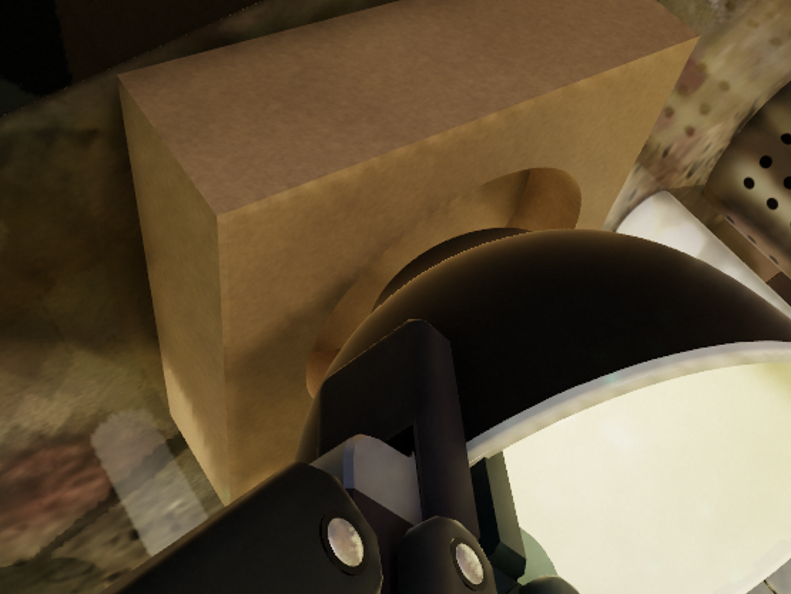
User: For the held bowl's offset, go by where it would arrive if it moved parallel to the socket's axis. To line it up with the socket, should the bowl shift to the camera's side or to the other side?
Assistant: the other side
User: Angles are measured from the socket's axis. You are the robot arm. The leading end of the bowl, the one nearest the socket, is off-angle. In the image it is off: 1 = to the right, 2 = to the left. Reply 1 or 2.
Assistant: 1
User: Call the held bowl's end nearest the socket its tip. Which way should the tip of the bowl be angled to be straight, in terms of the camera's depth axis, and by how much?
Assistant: Toward the camera, 19°
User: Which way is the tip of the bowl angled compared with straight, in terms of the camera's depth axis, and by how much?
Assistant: Away from the camera, 19°
